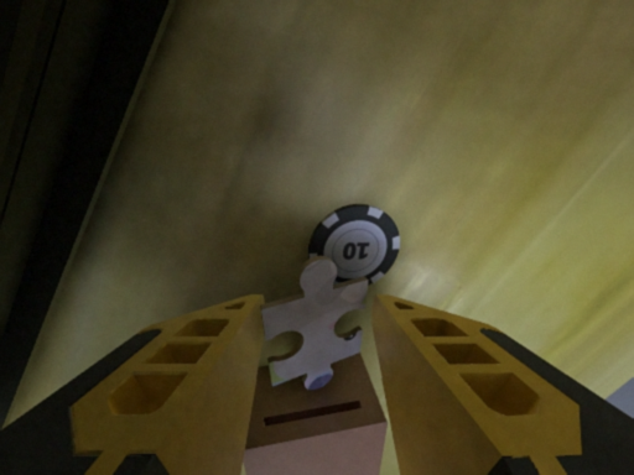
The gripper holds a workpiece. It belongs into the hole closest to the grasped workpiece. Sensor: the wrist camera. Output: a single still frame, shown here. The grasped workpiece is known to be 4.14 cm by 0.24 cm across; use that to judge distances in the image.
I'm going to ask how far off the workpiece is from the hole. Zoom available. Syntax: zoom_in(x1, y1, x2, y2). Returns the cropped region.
zoom_in(150, 175, 450, 475)
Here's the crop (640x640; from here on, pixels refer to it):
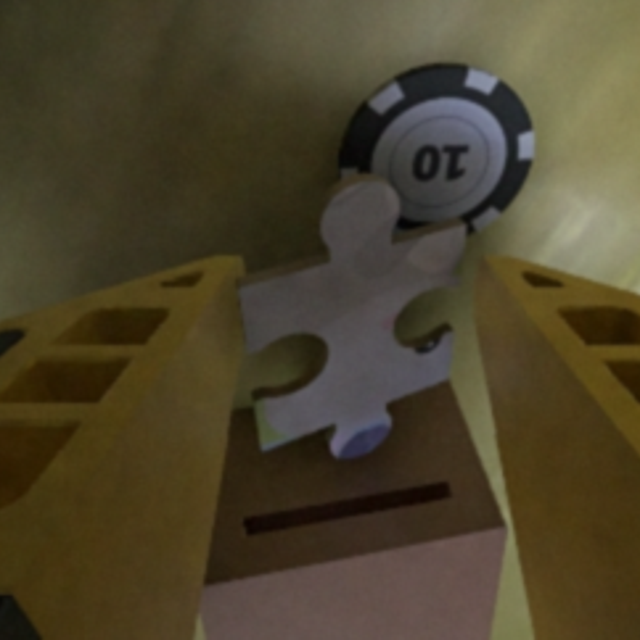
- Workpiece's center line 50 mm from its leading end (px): (358, 276)
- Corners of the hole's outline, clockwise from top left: (242, 518), (447, 481), (452, 497), (242, 537)
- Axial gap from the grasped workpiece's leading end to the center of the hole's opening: 0.0024 m
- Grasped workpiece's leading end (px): (359, 449)
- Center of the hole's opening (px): (349, 507)
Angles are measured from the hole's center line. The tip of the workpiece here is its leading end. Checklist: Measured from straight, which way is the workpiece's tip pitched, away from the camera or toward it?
The tip is pitched 3° away from the camera.
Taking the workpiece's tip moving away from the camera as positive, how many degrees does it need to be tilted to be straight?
-3°
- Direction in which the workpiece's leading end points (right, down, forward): [0.00, 0.88, 0.47]
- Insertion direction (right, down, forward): [0.02, 0.91, 0.42]
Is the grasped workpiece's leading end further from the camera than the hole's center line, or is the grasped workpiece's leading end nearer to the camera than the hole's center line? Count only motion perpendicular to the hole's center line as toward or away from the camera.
Further
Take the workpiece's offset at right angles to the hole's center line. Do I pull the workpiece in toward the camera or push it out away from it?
Pull it in toward the camera, 10.6 mm.
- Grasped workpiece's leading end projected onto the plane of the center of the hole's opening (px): (359, 457)
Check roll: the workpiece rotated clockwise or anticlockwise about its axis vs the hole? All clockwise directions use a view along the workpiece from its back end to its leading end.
Anticlockwise
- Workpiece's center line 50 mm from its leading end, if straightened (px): (354, 265)
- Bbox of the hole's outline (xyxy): [242, 481, 452, 537]
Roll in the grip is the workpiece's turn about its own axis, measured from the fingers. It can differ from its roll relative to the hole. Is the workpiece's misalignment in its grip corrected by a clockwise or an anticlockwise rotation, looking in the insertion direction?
Clockwise
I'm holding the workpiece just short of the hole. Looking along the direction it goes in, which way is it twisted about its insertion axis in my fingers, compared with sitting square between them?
Counterclockwise
